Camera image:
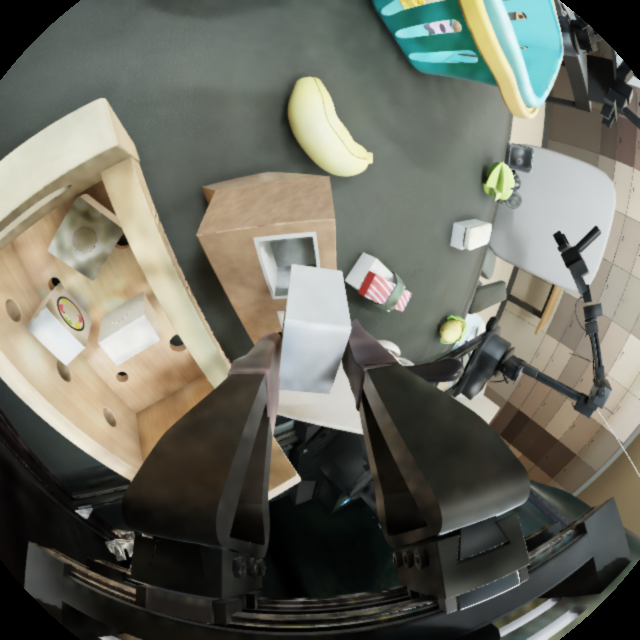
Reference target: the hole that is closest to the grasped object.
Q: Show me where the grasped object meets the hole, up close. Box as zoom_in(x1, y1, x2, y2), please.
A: zoom_in(170, 180, 410, 420)
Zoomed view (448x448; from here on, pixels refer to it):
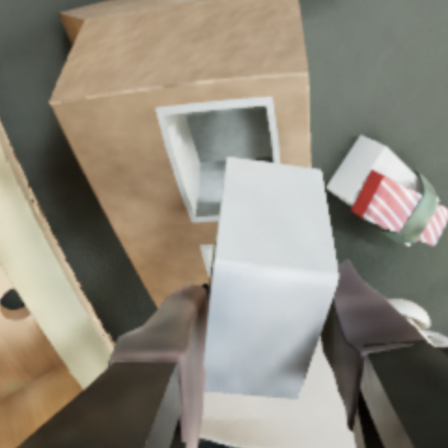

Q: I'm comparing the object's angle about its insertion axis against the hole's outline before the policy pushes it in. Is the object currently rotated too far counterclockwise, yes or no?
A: No.

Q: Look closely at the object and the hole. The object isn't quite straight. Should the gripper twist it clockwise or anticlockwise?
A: anticlockwise

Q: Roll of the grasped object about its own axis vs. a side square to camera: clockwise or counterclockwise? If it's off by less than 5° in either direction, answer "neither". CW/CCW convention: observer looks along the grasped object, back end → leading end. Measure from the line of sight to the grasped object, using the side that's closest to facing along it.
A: Clockwise

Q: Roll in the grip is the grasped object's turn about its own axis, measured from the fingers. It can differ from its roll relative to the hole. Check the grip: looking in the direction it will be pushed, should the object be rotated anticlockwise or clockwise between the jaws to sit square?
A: It should be rotated anticlockwise between the jaws.

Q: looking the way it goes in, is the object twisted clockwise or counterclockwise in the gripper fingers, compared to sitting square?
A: clockwise

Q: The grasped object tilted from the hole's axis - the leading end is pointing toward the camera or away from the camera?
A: Away

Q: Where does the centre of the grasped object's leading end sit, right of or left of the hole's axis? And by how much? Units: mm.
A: Right, 9 mm

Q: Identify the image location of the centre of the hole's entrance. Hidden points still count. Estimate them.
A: (226, 167)

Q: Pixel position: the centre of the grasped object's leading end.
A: (261, 226)

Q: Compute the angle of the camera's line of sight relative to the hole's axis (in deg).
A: 47.2°

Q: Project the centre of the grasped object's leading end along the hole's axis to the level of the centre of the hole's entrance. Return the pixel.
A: (260, 167)
